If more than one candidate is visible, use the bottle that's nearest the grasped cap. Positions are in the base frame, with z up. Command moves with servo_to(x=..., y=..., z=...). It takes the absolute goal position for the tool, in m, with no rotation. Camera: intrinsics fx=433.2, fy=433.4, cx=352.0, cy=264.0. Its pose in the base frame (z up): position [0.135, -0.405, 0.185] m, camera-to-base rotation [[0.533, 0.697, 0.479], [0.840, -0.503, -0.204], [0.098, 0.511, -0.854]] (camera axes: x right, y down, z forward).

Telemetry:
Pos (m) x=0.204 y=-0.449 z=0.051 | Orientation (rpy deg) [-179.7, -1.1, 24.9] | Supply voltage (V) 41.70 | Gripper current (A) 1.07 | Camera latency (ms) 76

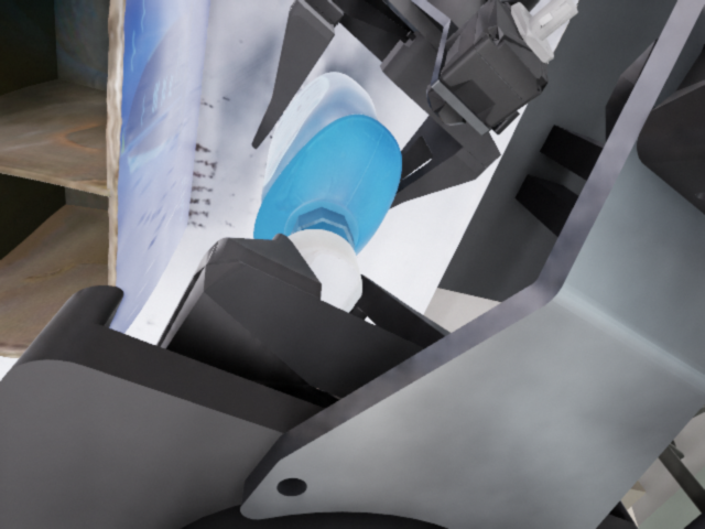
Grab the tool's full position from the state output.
x=0.204 y=-0.449 z=0.051
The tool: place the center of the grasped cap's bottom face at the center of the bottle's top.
servo_to(x=0.208, y=-0.447, z=0.031)
